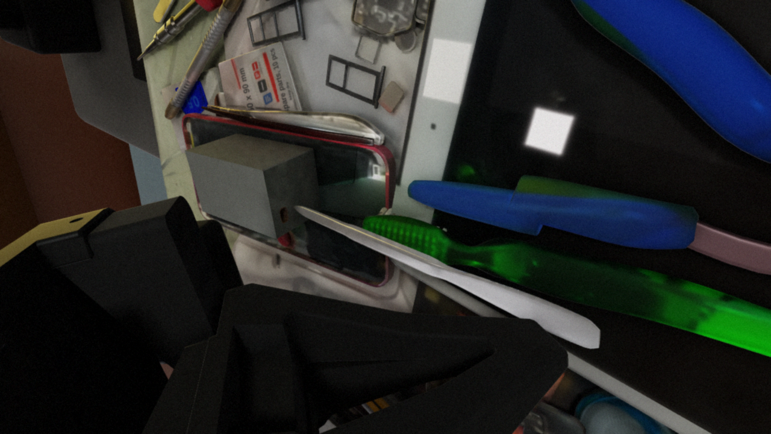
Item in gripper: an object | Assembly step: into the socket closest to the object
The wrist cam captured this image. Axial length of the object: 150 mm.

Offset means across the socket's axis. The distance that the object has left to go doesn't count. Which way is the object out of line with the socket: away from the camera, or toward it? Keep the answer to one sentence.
It is out of line away from the camera.

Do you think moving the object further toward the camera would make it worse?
No

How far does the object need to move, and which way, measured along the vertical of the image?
5.3 mm toward the bottom

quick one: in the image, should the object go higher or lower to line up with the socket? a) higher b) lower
b

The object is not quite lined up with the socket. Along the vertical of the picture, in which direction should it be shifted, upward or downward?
Downward

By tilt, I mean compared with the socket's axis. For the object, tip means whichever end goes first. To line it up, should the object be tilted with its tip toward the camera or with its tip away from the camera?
Tilt it 17.6° with its tip toward the camera.

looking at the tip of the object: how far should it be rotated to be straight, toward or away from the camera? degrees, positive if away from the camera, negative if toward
-17.6°

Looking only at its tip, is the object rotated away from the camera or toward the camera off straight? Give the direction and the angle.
Away from the camera, 17.6°
